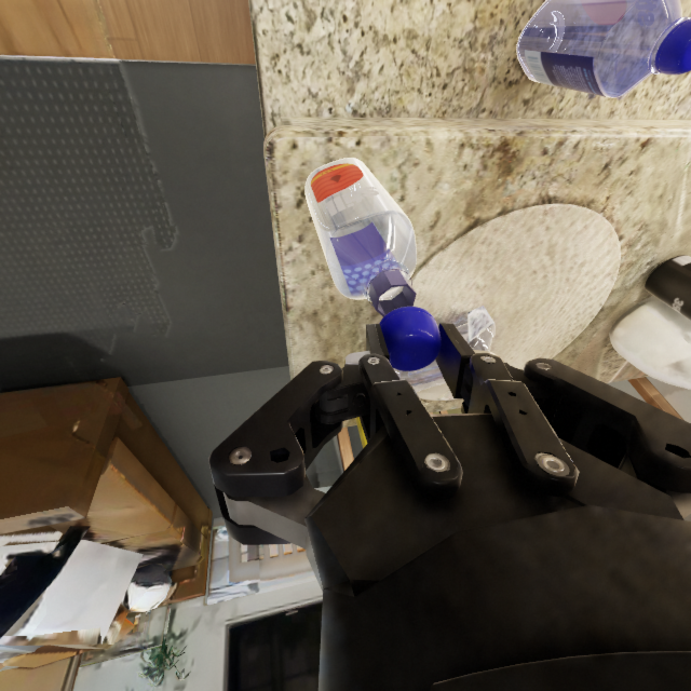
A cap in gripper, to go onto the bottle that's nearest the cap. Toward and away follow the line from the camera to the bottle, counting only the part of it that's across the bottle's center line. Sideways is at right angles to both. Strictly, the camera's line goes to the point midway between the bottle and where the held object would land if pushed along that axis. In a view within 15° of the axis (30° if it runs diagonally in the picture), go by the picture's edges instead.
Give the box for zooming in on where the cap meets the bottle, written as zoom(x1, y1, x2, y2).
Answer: zoom(320, 240, 450, 370)
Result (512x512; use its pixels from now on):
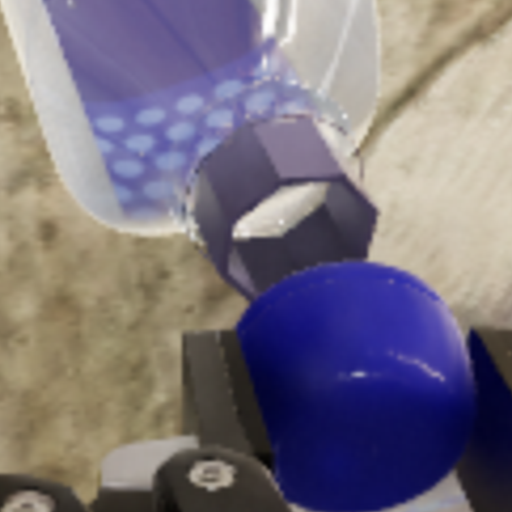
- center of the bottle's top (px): (298, 243)
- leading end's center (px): (338, 344)
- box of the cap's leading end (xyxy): [225, 255, 452, 423]
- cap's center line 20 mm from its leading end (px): (361, 450)
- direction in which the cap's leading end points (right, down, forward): [-0.01, -0.71, 0.71]
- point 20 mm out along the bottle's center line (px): (342, 326)
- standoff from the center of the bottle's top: 2.82 cm
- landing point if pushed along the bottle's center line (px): (276, 224)
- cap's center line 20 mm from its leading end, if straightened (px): (391, 447)
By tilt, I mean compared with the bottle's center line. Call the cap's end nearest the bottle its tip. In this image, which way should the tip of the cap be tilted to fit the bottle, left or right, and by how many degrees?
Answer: Left, 10.1 degrees
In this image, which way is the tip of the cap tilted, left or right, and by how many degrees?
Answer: Right, 10.1 degrees
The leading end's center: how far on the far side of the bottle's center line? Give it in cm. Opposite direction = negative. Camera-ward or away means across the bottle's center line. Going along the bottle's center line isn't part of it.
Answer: -0.58
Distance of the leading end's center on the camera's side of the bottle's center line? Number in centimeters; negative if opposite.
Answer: +0.58
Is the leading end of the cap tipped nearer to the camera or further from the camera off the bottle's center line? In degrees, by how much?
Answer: further, 5.3°
